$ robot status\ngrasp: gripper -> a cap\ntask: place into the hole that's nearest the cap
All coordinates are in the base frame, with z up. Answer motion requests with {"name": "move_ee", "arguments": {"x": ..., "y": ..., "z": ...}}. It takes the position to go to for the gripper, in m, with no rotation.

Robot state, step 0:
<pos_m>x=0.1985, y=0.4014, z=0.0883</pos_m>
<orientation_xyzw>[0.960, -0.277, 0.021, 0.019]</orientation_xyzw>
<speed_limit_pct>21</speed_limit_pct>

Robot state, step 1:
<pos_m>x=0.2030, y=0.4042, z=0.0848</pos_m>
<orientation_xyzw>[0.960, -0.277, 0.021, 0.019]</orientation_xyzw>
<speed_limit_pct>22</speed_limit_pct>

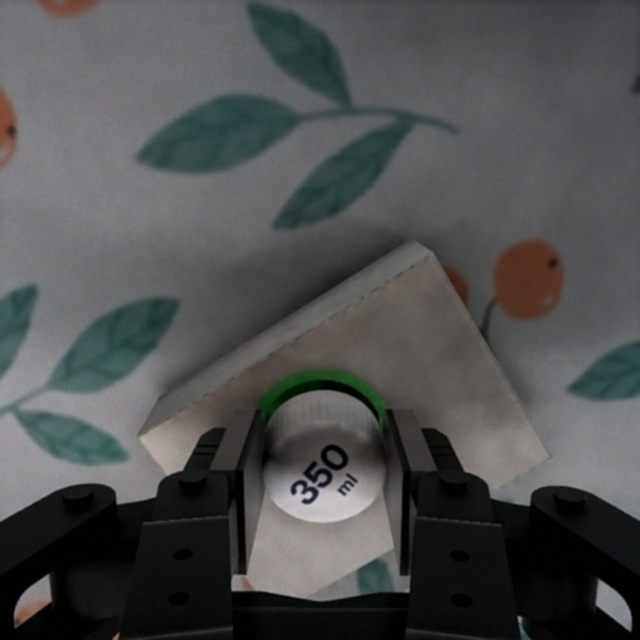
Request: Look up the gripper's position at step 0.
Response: x=0.1985, y=0.4014, z=0.0883
